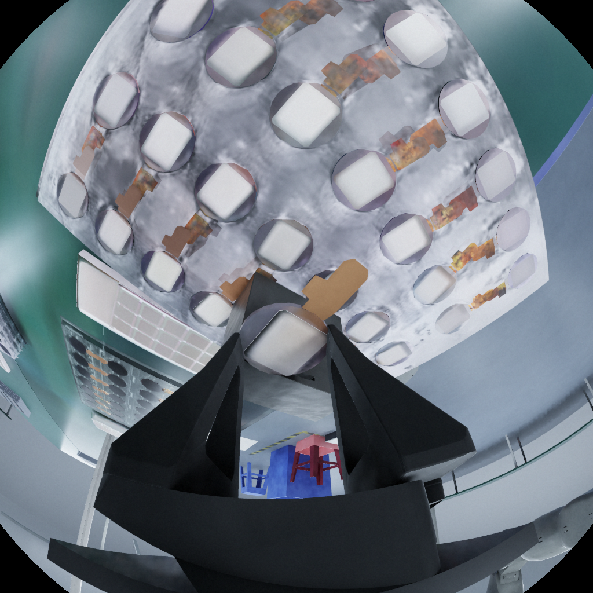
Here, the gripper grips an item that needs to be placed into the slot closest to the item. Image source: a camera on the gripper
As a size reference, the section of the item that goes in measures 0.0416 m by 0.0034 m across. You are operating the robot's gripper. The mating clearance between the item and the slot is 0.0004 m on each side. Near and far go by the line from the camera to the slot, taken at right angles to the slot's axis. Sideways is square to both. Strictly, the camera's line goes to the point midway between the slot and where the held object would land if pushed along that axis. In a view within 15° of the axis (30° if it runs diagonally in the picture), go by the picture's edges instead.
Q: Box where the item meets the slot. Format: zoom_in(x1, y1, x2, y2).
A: zoom_in(100, 220, 390, 510)
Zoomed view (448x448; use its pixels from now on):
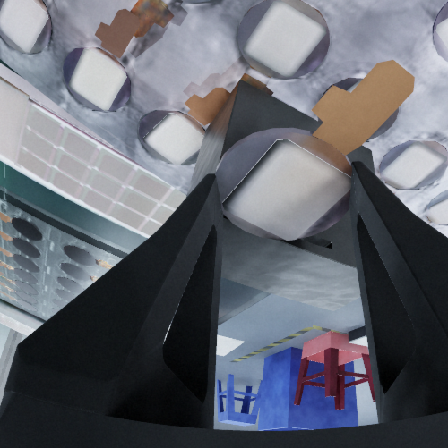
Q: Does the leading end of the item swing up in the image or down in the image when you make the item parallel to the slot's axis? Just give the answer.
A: up
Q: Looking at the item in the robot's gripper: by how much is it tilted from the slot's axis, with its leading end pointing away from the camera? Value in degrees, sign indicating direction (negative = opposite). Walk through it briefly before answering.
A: Leading end at (248, 230)
50 mm back along its center line: (348, 121)
If it were straight, that would be at (346, 133)
The difference has a component of 11.4 px farther from the camera
At about 1.91 px/mm, that's 11.4 / 1.91 = 6.0 mm
Its tail end leans asin(6.0 / 50) = 7° that way, so its leading end points closer to the camera
Answer: -7
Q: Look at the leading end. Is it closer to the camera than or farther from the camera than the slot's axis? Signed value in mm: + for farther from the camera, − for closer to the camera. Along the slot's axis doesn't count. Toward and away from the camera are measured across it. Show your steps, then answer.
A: Leading end at (248, 230), slot at (285, 228)
Gap along the axis ≈ 6.7 mm
Pushed straight in, it lands at (239, 239)
Its miss has a component of 41.4 px closer to the camera
Scale that way ≈ 2.1 px/mm
Offset = 41.4 / 2.1 = 19.7 mm
Answer: -19.7
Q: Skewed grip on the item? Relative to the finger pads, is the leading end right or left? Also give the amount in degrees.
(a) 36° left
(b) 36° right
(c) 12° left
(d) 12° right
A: a
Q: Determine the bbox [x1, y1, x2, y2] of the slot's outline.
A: [234, 203, 331, 248]
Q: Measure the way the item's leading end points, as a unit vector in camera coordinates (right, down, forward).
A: [-0.58, 0.70, 0.41]
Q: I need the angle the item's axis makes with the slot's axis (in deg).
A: 7°
